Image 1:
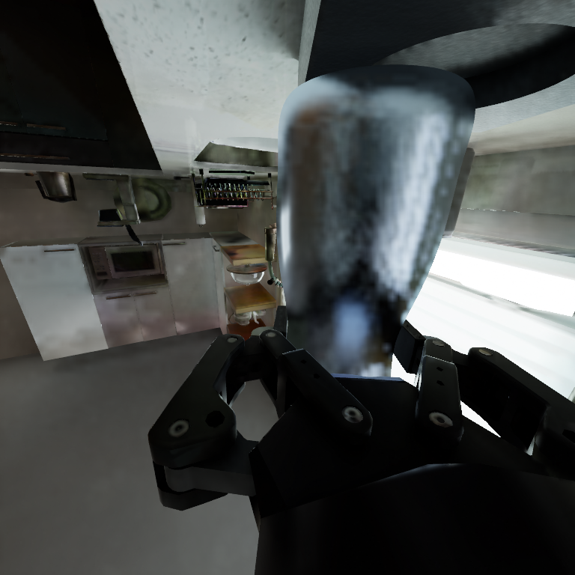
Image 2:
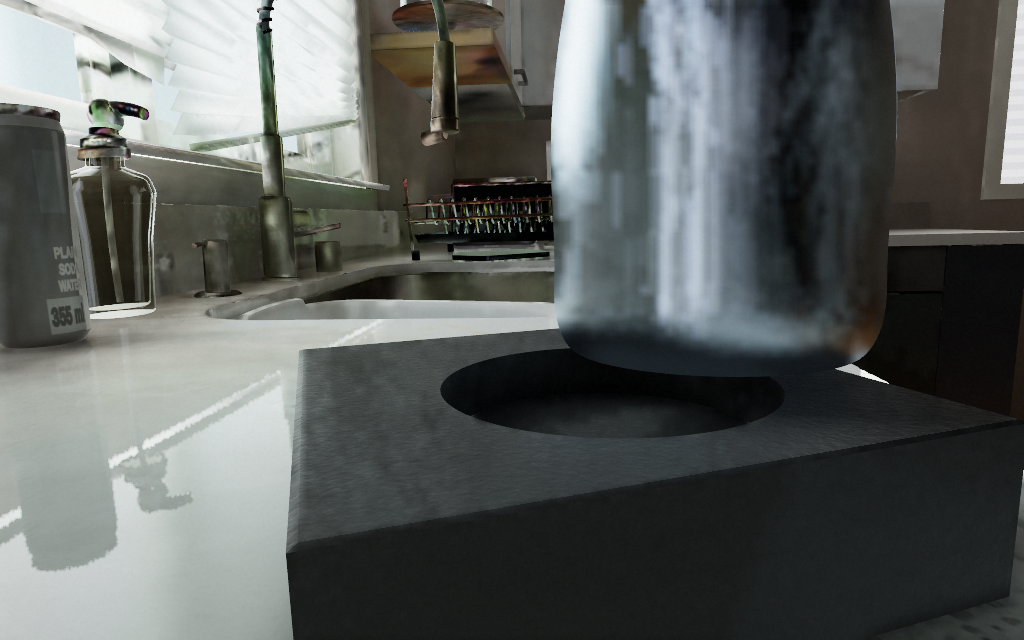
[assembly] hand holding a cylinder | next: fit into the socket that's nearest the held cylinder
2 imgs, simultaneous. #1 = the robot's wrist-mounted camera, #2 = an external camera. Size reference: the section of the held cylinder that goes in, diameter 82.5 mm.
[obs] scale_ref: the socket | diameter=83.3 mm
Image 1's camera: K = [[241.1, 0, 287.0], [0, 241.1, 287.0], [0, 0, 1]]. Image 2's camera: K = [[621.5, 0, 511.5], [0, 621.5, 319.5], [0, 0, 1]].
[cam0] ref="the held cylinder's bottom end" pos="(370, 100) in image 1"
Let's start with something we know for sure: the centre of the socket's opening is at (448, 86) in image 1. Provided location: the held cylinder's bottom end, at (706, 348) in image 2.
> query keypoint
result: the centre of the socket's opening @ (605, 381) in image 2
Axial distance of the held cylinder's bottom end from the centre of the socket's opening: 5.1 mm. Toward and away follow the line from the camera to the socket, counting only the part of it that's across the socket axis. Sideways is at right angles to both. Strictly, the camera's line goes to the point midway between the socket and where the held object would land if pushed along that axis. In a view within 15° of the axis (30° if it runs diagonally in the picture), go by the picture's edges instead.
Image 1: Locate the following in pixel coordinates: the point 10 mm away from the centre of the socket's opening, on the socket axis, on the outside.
(442, 113)
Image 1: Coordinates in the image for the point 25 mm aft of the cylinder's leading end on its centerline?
(362, 163)
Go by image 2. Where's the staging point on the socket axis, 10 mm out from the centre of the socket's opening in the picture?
(605, 342)
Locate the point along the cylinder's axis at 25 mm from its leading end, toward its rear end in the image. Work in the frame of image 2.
(708, 256)
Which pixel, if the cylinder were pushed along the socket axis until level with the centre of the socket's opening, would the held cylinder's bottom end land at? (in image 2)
(706, 366)
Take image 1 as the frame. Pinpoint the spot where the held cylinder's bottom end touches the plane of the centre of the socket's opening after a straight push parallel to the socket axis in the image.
(372, 86)
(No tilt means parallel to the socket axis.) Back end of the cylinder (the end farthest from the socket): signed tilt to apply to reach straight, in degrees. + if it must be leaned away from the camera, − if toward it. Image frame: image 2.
-2°
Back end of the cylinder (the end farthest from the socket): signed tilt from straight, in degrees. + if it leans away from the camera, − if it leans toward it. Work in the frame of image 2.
2°
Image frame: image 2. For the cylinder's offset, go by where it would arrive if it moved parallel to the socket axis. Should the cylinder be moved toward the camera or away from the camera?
toward the camera
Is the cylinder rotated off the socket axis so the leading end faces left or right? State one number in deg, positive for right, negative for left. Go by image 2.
0
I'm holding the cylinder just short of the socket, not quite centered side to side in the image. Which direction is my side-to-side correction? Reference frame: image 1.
Rightward.
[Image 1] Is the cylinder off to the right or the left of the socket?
It's off to the left.
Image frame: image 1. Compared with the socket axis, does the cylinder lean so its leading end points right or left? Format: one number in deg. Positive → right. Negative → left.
1
